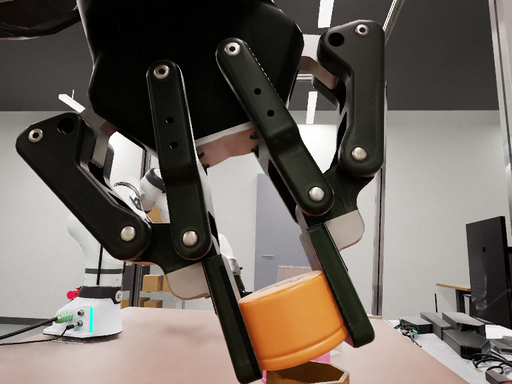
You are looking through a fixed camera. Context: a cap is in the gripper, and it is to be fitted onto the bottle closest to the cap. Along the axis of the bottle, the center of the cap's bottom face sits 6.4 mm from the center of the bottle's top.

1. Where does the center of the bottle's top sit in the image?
(307, 370)
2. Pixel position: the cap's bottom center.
(302, 349)
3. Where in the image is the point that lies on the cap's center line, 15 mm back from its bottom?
(285, 302)
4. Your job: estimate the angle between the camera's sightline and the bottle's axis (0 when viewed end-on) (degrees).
74°
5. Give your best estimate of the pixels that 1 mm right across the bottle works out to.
3.2
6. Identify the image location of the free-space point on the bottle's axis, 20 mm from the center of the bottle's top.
(308, 304)
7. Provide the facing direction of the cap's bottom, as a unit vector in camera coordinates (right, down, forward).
[0.34, 0.92, -0.18]
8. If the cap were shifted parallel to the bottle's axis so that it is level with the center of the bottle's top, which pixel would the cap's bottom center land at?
(302, 370)
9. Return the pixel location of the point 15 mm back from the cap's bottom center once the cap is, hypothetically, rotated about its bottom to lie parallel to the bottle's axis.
(302, 300)
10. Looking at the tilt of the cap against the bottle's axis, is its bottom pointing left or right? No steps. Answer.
Right
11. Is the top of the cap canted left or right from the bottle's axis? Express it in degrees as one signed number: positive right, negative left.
-22
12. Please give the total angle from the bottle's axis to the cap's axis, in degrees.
22°
